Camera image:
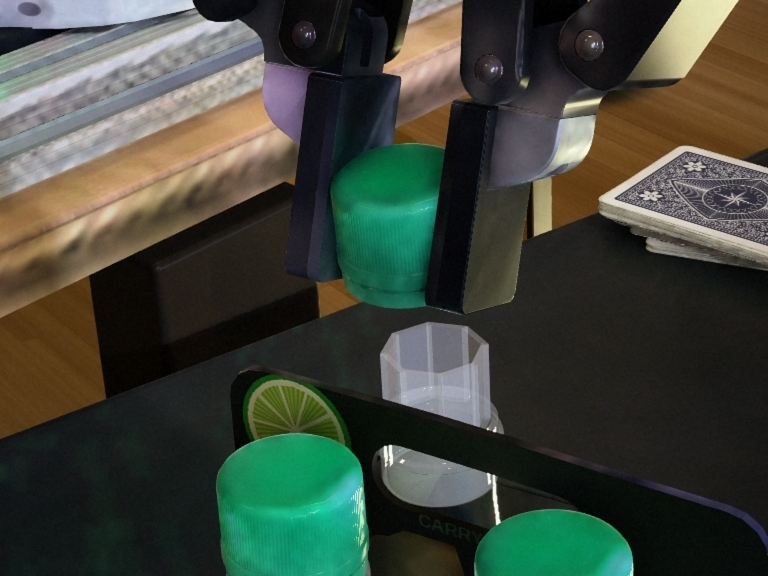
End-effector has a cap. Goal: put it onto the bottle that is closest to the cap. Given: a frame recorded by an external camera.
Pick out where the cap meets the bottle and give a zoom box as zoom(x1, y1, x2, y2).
zoom(240, 70, 640, 470)
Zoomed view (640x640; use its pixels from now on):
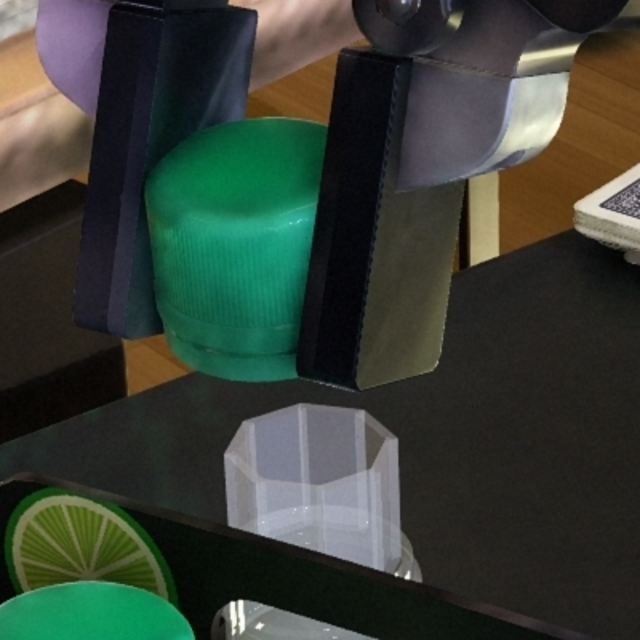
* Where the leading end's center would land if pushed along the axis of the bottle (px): (280, 476)
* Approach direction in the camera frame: [0.05, 0.87, 0.48]
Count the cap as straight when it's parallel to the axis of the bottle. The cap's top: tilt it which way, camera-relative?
Away from the camera.
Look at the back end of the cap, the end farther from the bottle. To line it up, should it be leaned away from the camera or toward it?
Away
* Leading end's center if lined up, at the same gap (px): (304, 294)
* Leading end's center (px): (273, 322)
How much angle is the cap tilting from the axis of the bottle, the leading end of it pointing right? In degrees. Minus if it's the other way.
3
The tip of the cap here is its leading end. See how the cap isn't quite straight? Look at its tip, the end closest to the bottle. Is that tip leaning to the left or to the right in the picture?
Right
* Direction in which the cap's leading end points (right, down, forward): [0.10, 0.84, 0.53]
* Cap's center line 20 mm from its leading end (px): (256, 172)
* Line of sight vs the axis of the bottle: 59°
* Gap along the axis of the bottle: 20.9 mm
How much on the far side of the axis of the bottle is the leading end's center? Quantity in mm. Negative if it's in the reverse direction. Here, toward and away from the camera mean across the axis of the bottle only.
-6.6
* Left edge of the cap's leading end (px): (164, 332)
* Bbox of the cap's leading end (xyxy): [165, 265, 382, 383]
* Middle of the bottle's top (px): (311, 446)
